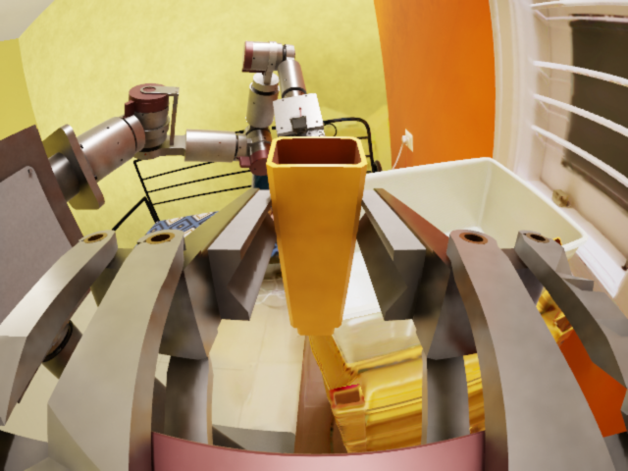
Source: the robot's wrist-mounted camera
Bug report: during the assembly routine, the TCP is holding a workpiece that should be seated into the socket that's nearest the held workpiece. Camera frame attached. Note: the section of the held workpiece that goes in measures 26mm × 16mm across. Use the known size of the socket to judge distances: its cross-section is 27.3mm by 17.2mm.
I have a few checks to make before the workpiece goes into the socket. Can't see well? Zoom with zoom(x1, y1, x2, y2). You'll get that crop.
zoom(150, 170, 450, 470)
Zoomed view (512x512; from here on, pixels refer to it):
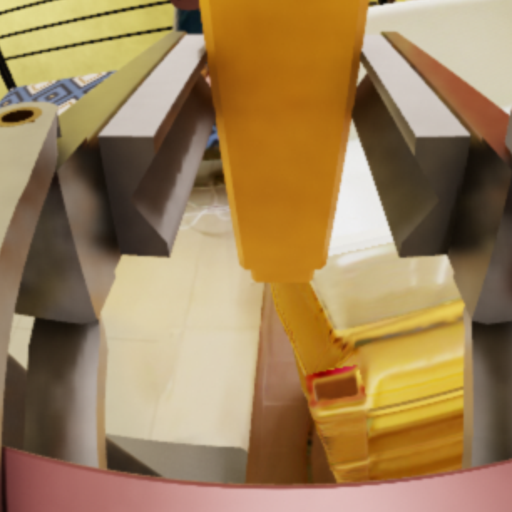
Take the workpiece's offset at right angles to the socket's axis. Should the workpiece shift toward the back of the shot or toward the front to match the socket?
Toward the front
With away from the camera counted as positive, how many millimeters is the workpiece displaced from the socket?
7.2 mm
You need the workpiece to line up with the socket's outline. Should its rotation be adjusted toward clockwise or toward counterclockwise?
It should be adjusted toward counterclockwise.
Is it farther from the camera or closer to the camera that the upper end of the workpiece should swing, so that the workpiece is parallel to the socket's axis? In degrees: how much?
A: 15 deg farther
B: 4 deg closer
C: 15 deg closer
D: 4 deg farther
A
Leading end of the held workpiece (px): (282, 265)
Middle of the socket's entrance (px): (335, 386)
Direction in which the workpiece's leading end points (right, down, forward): [0.00, 0.68, 0.73]
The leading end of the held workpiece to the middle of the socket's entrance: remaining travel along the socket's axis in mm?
Unclear at this size: roughly 117 to 149 mm. A closer look would help.
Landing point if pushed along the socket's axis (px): (313, 381)
